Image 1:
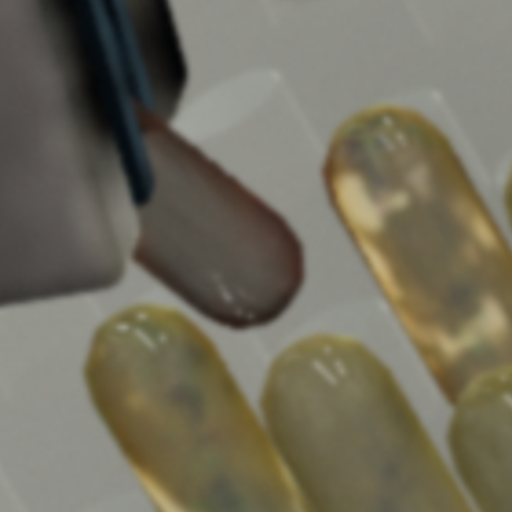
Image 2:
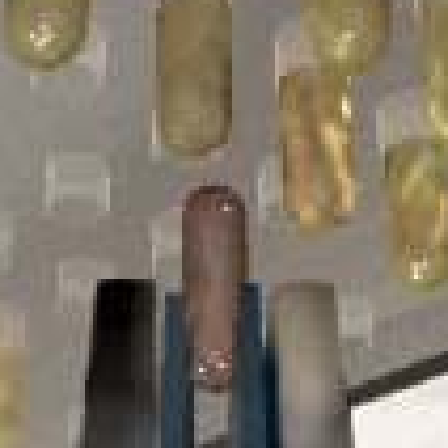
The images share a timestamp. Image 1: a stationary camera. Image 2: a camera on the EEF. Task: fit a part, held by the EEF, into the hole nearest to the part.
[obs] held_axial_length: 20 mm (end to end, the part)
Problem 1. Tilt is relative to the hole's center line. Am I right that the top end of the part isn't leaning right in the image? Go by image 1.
Yes
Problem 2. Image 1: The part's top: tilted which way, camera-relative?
Away from the camera.
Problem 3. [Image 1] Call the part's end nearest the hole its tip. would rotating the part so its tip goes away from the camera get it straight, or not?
yes
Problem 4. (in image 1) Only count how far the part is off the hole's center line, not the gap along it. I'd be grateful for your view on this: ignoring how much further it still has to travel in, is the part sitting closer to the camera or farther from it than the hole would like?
closer
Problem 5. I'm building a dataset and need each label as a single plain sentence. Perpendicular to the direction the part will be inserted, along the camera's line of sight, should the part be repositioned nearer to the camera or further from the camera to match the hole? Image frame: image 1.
It should be repositioned further from the camera.
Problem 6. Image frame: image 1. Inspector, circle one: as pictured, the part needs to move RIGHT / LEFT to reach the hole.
Right
